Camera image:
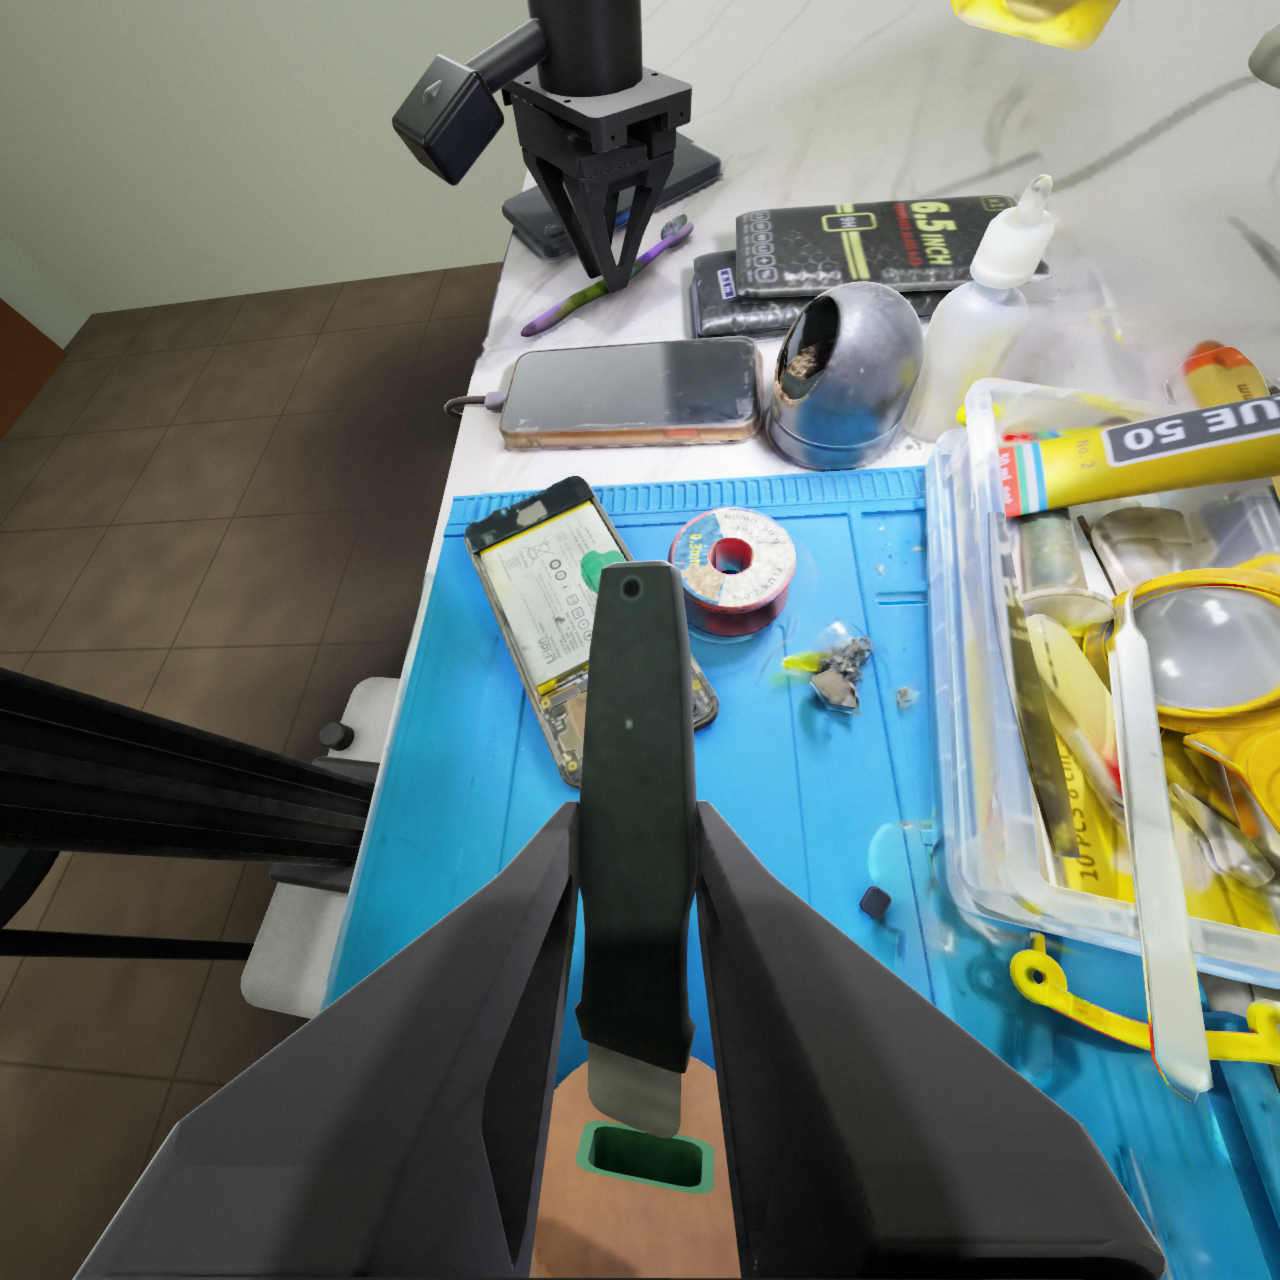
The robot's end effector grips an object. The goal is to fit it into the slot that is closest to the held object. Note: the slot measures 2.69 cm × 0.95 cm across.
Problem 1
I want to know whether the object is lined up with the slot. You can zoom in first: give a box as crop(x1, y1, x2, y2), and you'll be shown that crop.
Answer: crop(160, 540, 900, 1280)
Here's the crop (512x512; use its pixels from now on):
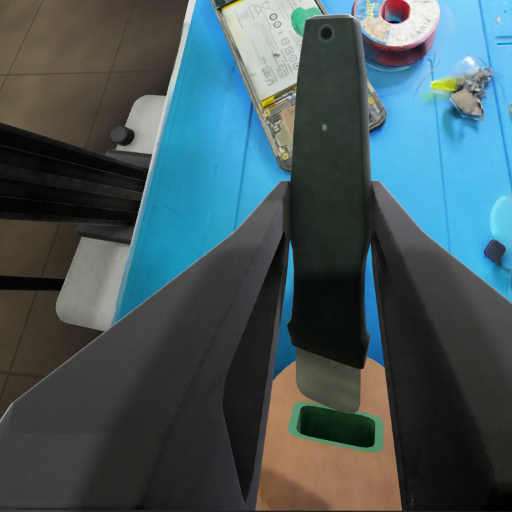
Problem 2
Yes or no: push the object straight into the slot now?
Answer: No. Swing the object's back end 8 degrees nearer to the camera, pivoting on its leading end. Roll it 13 degrees anticlockwise, as seen from its back end. Shift the object 3.2 mm to the right and 10.6 mm further from the camera. Then push it straight in.
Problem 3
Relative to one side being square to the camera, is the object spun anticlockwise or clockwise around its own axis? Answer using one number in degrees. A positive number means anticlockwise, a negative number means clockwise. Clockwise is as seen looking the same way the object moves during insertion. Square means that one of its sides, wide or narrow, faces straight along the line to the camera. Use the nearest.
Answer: -22
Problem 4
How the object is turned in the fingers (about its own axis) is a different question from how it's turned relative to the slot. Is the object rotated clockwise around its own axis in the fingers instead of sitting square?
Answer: yes
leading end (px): (326, 405)
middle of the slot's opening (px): (335, 425)
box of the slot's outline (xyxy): [294, 403, 375, 449]
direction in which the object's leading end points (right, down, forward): [-0.02, 1.00, 0.00]
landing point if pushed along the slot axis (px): (326, 463)
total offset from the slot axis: 11.0 mm
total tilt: 8 degrees
